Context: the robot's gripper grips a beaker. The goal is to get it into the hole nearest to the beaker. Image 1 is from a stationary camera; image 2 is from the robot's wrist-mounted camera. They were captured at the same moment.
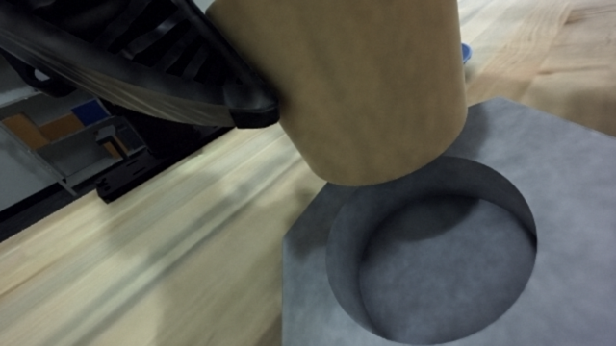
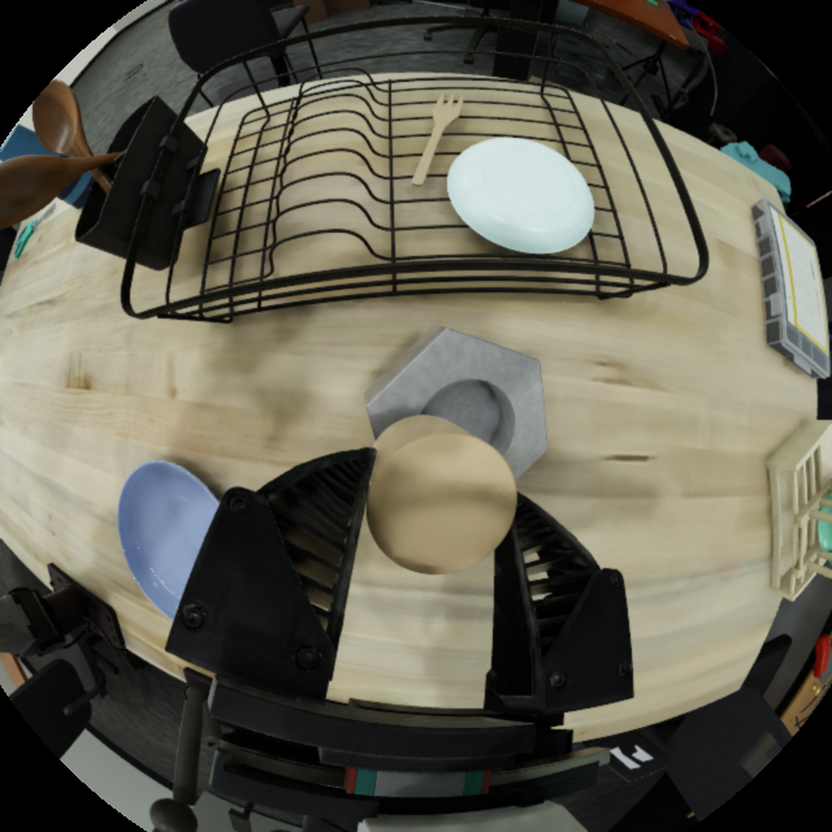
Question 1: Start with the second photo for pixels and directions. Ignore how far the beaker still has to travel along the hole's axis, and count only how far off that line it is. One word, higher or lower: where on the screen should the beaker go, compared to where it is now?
higher
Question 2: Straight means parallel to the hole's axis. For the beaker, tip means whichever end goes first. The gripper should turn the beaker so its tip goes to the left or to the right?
So the tip goes to the left.
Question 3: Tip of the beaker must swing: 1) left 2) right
1
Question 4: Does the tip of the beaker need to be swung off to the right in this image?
No.
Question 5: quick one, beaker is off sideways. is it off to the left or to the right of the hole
to the left
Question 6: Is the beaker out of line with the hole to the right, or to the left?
left
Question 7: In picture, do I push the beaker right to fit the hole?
Yes
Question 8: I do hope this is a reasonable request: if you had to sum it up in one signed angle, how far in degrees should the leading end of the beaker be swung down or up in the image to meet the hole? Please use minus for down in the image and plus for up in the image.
+11°
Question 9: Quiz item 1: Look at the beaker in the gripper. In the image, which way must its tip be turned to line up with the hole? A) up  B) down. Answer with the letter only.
A
